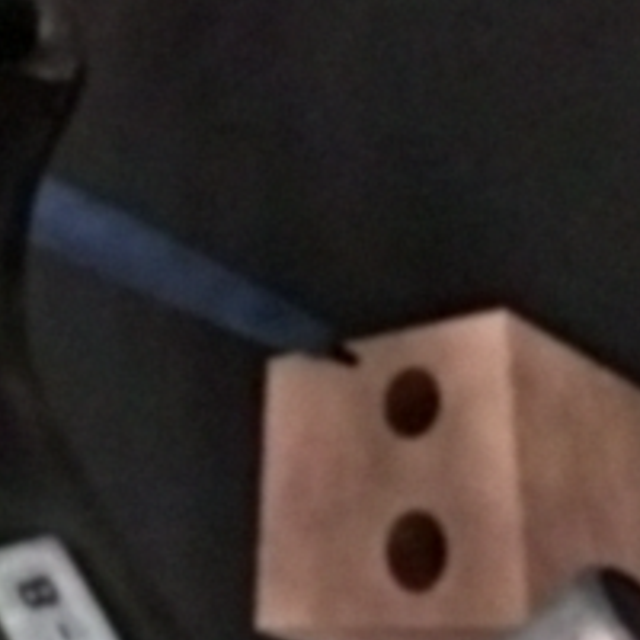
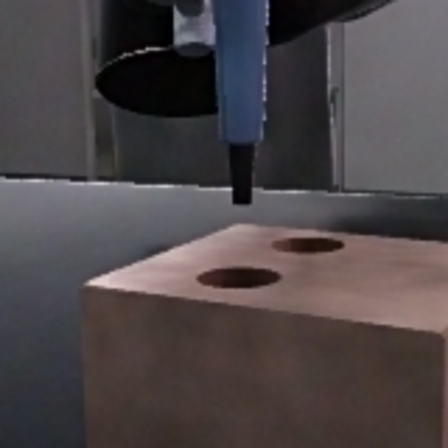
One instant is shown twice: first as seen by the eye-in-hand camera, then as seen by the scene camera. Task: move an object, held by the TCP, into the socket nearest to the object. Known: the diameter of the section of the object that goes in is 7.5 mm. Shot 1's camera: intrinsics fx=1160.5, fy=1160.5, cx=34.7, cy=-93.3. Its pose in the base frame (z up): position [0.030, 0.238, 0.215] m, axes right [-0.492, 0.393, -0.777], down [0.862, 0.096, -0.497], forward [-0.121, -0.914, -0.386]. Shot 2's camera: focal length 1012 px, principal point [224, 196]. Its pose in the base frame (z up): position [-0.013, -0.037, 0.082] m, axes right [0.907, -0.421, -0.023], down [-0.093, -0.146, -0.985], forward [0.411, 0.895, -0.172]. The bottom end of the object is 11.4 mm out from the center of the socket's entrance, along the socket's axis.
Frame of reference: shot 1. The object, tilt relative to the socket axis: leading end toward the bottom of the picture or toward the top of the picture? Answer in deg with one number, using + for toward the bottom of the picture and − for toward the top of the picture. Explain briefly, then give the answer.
Leading end at [354, 361]
50 mm back along its center line: [137, 255]
If it were straight, that would be at [137, 249]
The difference has a component of 5.7 px toward the bottom of the picture
At about 6.64 px/mm, that's 5.7 / 6.64 = 0.9 mm
Its rear end leans asin(0.9 / 50) = 1° that way, so its leading end points toward the top of the picture
Answer: -1
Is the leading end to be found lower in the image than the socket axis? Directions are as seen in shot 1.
No
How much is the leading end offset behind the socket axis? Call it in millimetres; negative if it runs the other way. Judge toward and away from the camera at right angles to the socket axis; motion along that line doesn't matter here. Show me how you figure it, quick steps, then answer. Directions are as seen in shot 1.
Shot 1: leading end at [354, 361], socket at [411, 402]
Shot 2: leading end at [242, 204], socket at [238, 277]
Let g be the gap along the axis, d the offset away from shot 1's camera, and s the offset downward in shot 1
s ≈ -1.7 mm
In shot 1 it looks 10.6 mm out along the axis: 0.66 g + 0.75 d = 10.6
In shot 2 it looks 10.0 mm out along the axis: 0.97 g - 0.21 d + 0.13 s = 10.0
Solving: g = 11.4 mm, d = 4.1 mm
Answer: 4.1
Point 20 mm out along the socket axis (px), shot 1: [332, 362]
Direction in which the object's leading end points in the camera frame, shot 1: [0.78, 0.48, 0.40]
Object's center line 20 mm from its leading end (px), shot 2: [240, 56]
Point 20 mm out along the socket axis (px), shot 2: [236, 138]
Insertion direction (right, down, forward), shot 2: [0.02, 0.98, 0.17]
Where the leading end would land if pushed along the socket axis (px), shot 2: [243, 285]
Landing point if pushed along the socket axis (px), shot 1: [398, 383]
